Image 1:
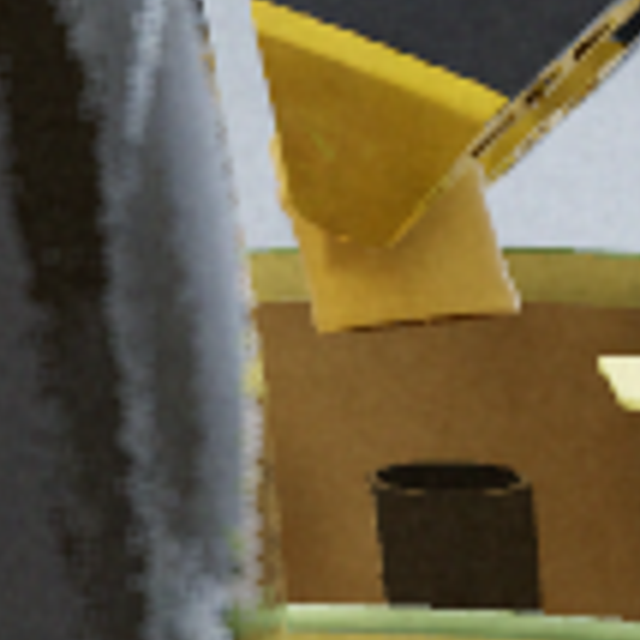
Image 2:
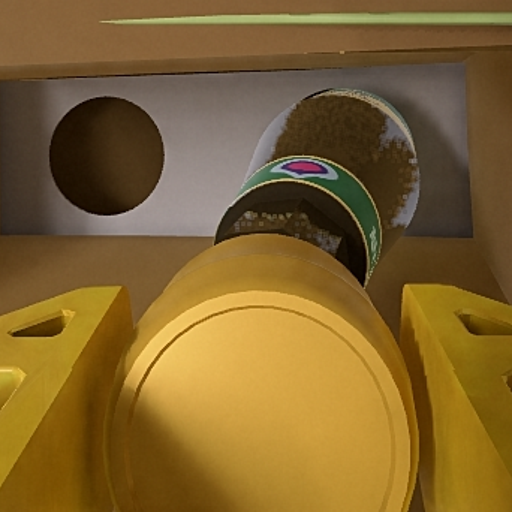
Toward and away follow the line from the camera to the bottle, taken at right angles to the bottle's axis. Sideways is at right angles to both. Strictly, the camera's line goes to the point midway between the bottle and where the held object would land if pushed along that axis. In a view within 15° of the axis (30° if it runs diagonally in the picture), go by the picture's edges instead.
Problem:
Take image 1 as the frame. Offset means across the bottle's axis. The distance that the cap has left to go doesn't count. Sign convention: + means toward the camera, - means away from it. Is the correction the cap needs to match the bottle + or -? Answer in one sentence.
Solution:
The correction is +.

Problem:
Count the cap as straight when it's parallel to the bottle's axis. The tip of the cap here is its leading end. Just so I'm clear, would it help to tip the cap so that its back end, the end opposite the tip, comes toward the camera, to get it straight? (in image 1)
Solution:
Yes

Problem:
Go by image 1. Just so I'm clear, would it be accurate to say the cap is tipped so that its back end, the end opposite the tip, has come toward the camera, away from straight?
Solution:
No

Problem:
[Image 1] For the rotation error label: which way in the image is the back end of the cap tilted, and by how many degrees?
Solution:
Left, 6°

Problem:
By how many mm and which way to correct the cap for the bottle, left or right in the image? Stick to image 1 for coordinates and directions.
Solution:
1 mm right
